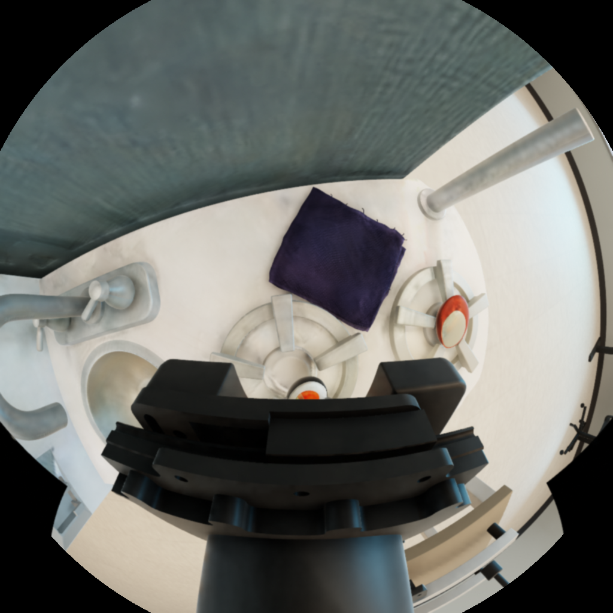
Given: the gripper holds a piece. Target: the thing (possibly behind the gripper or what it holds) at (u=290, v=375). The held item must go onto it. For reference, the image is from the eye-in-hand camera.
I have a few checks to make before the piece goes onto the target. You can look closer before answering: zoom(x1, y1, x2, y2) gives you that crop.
zoom(220, 330, 330, 440)
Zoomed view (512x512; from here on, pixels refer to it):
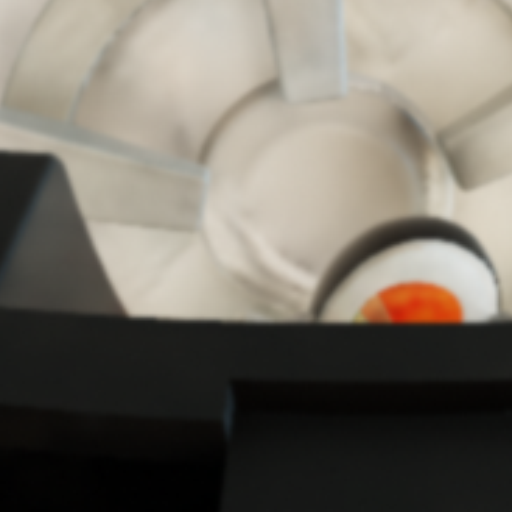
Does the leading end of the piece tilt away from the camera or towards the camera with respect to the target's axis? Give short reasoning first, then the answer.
Leading end at (398, 308)
10 mm back along its center line: (403, 322)
If it were straight, that would be at (407, 332)
The difference has a component of 10.1 px towards the camera
At about 5.63 px/mm, that's 10.1 / 5.63 = 1.8 mm
Its rear end leans asin(1.8 / 10) = 10° that way, so its leading end points away from the camera
=> Away
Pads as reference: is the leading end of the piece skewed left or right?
Left
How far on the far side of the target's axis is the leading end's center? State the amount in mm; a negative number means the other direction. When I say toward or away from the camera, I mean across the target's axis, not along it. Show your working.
Leading end at (398, 308), target at (327, 210)
Gap along the axis ≈ 29.1 mm
Pushed straight on, it lands at (376, 252)
Its miss has a component of 55.3 px away from the camera
Scale that way ≈ 4.91 px/mm
Offset = 55.3 / 4.91 = 11.3 mm
=> 11.3
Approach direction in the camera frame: [-0.15, -0.01, 0.99]
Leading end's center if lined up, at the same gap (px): (342, 261)
